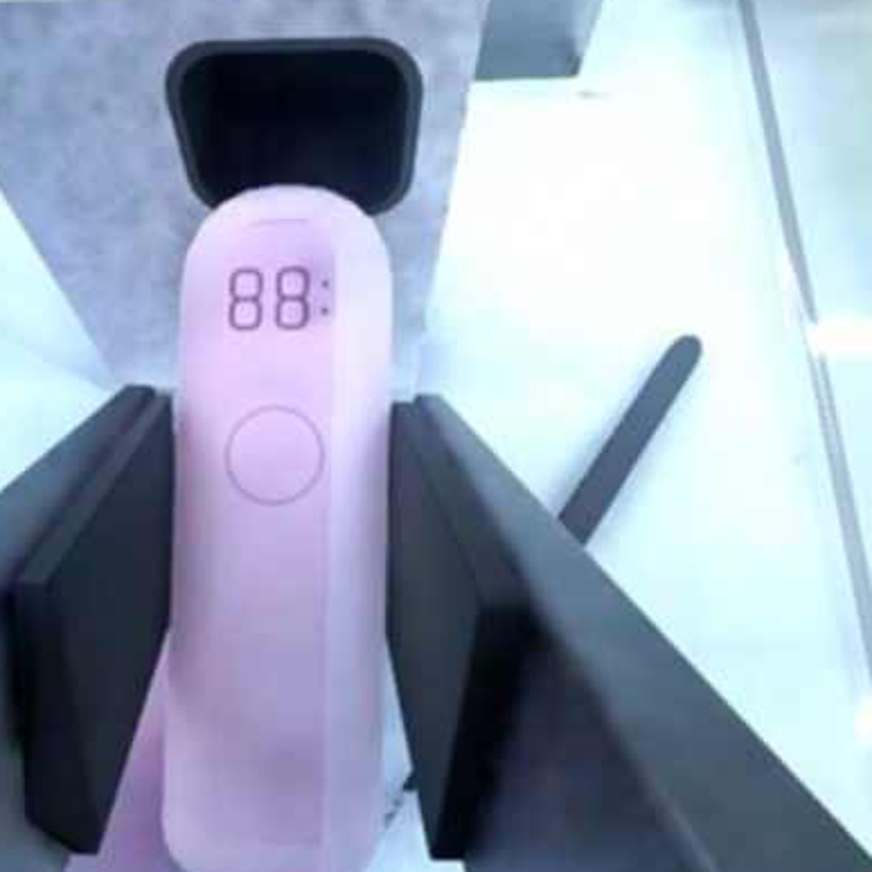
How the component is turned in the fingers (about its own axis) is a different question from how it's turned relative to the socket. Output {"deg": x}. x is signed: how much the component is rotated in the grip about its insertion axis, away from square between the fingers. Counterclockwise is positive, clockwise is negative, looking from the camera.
{"deg": 7}

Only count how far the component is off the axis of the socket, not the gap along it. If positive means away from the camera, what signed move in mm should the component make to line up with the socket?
-7.7 mm

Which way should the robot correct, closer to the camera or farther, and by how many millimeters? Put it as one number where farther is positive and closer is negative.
-7.7 mm

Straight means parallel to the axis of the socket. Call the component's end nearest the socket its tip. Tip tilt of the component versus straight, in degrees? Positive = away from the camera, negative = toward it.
-12°

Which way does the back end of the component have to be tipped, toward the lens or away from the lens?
Toward the lens

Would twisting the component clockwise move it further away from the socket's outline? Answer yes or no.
No
